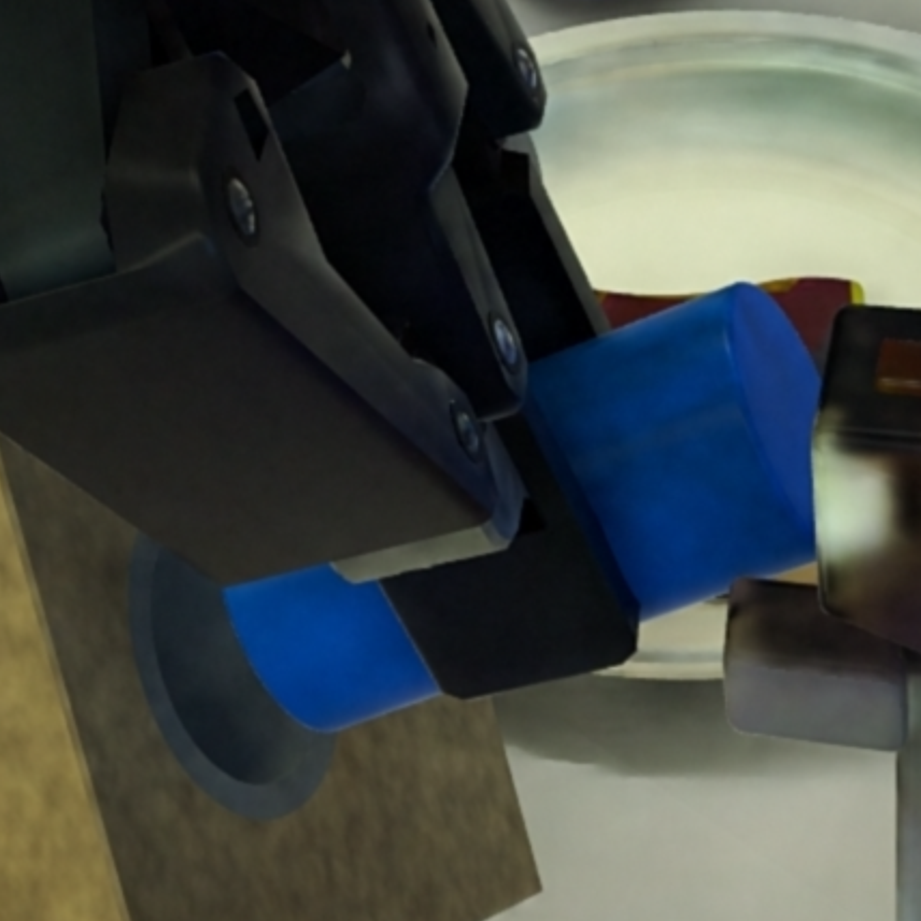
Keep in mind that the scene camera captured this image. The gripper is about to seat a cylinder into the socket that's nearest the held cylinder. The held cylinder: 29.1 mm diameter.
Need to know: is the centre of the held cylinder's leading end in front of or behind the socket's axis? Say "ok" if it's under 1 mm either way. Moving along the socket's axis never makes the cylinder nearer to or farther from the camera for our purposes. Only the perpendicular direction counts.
in front
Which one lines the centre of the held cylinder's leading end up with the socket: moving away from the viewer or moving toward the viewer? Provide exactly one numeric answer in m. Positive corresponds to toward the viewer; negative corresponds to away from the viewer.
-0.0049
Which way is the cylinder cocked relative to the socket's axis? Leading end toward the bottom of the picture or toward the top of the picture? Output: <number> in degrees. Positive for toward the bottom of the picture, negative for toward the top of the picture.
5
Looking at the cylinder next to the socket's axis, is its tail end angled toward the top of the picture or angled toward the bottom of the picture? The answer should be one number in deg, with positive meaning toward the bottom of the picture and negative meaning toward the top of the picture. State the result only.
-5
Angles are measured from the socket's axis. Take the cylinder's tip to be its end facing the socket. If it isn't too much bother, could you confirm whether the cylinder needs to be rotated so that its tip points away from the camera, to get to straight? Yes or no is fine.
Yes
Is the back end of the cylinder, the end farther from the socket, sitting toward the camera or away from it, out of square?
Away from it
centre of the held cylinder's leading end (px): [285, 605]
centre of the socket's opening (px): [238, 645]
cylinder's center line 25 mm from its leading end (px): [489, 529]
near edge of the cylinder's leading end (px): [226, 618]
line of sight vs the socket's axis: 56°
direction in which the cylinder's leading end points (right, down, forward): [-0.87, 0.31, 0.39]
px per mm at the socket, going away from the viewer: 5.1
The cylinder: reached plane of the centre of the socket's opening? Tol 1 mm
no
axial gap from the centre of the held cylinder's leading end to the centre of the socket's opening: 0.0104 m
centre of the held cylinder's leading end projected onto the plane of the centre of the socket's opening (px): [207, 625]
